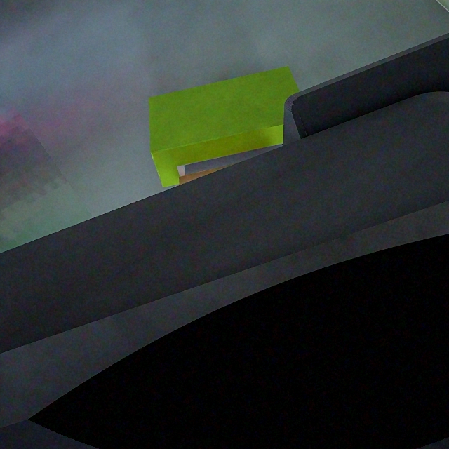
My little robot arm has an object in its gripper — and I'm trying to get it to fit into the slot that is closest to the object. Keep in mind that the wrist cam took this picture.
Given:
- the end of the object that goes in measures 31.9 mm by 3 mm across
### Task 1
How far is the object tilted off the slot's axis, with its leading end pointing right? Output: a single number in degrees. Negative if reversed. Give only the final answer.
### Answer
0
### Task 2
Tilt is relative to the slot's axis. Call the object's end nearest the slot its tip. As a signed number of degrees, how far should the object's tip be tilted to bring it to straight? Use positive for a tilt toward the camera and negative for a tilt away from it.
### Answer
+8°
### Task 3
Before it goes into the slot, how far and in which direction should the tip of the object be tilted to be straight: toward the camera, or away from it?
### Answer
8° toward the camera
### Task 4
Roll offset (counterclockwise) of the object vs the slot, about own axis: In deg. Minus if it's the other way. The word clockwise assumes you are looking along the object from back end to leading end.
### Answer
+3
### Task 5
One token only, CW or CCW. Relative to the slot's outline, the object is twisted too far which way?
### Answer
CCW
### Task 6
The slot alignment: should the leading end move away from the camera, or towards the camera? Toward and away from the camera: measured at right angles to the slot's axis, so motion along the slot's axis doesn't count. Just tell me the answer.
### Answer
Towards
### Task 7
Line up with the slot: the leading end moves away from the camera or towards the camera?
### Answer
Towards
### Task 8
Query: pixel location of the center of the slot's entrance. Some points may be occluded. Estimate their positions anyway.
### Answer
(233,159)
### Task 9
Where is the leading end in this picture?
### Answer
(228,168)
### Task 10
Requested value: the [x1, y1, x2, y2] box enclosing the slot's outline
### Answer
[182, 143, 285, 174]
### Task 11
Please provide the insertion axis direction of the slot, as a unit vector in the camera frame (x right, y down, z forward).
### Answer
[-0.12, -0.70, 0.70]
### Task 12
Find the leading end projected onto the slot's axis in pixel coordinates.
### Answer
(234,160)
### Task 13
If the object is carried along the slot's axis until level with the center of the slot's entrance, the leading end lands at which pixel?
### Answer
(227,167)
